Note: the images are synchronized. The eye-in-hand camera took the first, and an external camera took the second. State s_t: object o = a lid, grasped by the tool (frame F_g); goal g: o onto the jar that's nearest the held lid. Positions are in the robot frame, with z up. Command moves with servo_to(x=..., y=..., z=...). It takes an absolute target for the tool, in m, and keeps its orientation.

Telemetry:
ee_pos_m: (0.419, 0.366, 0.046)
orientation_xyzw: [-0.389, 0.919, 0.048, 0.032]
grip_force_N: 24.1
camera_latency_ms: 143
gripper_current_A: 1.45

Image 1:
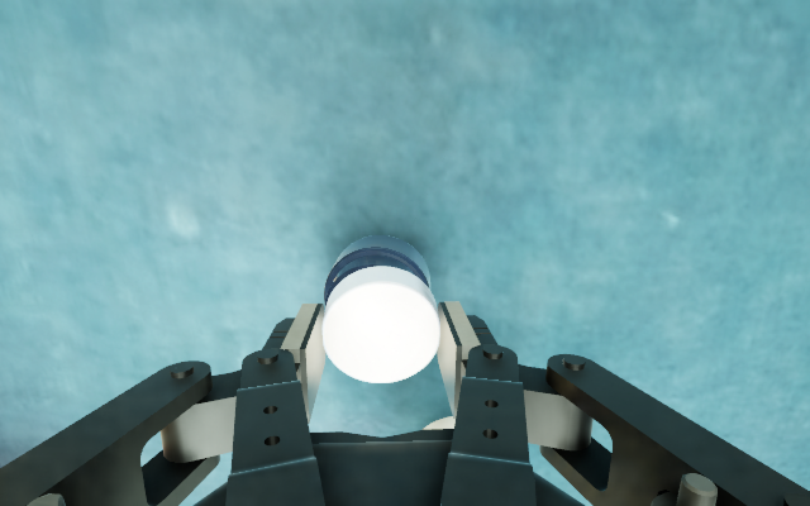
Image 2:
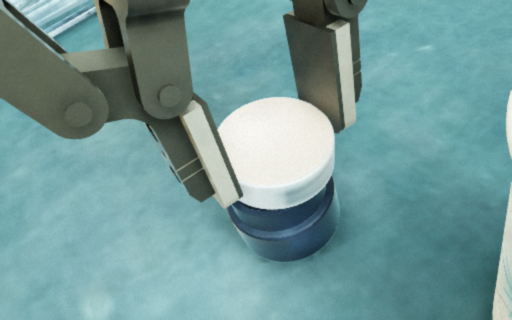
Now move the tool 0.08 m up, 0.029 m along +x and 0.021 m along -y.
servo_to(x=0.448, y=0.345, z=0.126)
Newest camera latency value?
143 ms
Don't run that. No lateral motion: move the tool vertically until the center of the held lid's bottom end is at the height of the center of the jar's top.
servo_to(x=0.419, y=0.366, z=0.042)
